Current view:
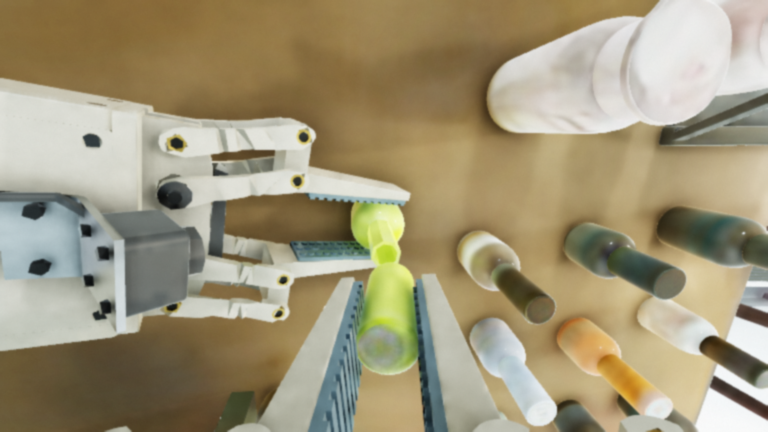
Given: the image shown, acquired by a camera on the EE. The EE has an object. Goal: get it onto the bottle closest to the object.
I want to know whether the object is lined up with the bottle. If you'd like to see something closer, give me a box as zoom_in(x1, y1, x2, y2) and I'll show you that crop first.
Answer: zoom_in(310, 230, 470, 390)
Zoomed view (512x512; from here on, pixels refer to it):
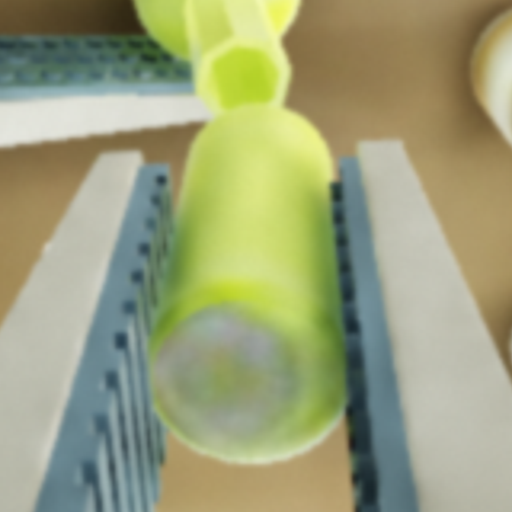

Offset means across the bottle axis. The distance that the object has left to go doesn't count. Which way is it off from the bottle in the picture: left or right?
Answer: Left

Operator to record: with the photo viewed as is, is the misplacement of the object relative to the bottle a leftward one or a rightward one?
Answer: Leftward

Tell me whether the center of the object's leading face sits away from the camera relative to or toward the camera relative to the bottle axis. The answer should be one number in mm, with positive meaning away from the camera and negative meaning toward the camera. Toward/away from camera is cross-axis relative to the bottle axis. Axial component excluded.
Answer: 3

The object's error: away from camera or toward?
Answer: Away from the camera.
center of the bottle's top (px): x=243, y=80
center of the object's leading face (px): x=259, y=167
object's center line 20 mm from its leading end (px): x=253, y=264
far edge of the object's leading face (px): x=276, y=229
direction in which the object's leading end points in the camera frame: [0.05, -0.27, 0.96]
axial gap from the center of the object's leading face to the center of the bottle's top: 18 mm
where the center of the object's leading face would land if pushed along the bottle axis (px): x=242, y=104
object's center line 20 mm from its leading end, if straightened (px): x=285, y=263
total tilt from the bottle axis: 9 degrees
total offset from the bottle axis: 3 mm
